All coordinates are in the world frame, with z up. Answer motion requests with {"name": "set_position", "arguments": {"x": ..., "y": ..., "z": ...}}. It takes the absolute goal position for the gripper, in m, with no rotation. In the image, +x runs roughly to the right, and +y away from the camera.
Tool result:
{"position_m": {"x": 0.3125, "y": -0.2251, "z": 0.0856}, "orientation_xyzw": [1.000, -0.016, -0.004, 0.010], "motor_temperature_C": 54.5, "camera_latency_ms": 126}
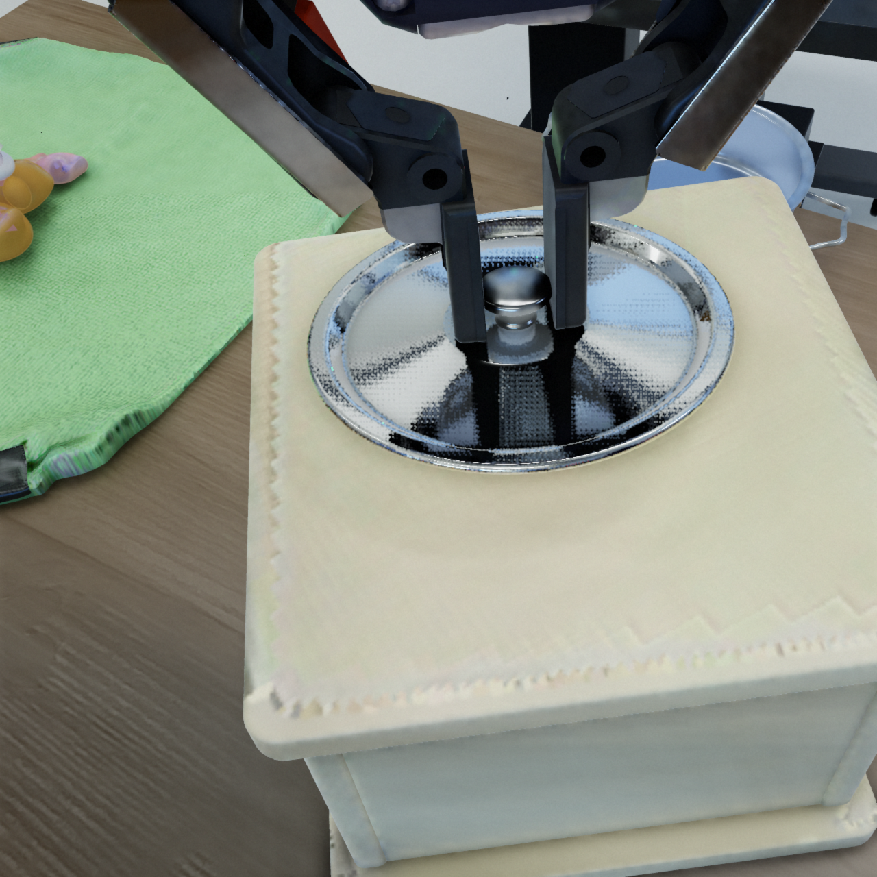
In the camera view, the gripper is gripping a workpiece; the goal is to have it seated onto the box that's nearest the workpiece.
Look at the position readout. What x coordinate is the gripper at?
0.3125 m
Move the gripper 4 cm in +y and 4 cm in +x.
{"name": "set_position", "arguments": {"x": 0.3525, "y": -0.1851, "z": 0.0856}}
